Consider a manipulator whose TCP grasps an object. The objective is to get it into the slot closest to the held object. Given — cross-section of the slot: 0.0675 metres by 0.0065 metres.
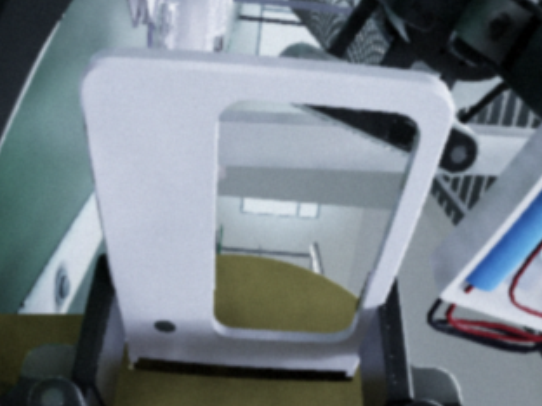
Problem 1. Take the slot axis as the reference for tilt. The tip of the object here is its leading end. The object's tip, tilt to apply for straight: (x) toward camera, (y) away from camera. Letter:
x
